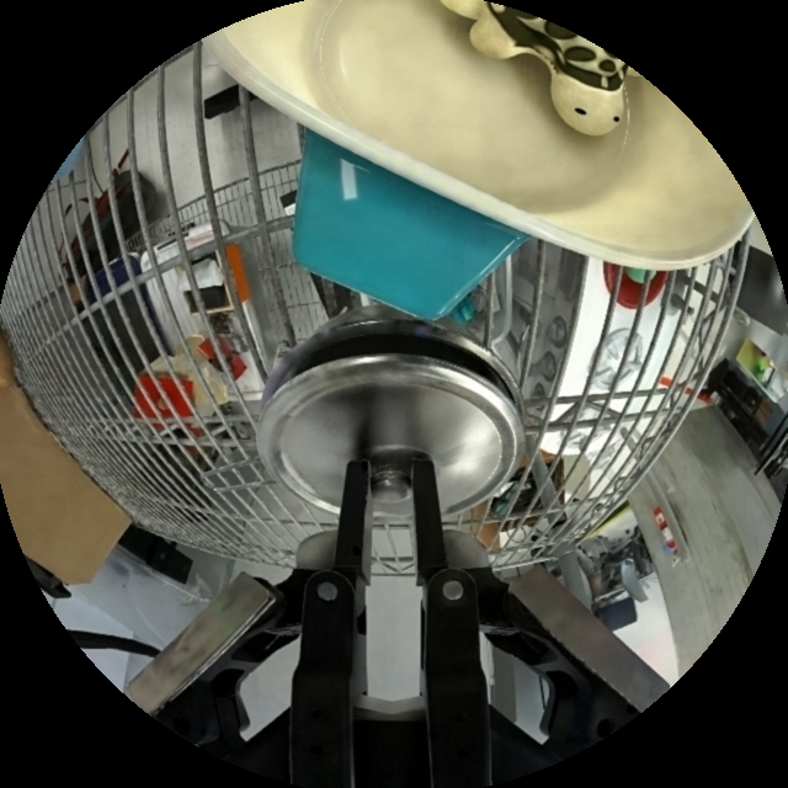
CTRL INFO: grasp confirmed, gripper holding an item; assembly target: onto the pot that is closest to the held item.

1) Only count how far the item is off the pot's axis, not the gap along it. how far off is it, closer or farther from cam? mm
farther, 6 mm
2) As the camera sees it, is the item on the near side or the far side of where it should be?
the far side
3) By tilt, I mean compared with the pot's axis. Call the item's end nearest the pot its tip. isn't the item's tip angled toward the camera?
yes
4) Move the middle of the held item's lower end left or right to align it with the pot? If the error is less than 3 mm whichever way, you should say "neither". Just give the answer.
neither
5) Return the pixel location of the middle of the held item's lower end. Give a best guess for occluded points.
(390, 468)
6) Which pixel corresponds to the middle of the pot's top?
(392, 448)
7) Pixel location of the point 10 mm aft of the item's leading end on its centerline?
(390, 492)
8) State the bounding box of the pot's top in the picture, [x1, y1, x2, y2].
[259, 321, 526, 510]
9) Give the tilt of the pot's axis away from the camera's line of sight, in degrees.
50
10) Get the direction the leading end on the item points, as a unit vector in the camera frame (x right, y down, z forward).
[0.00, -0.65, 0.76]
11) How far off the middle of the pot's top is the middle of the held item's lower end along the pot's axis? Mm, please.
5 mm
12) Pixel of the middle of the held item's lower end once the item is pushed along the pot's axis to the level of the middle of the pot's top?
(391, 457)
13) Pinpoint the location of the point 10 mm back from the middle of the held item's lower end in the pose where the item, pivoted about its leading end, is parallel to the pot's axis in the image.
(390, 491)
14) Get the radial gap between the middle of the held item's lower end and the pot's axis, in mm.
6
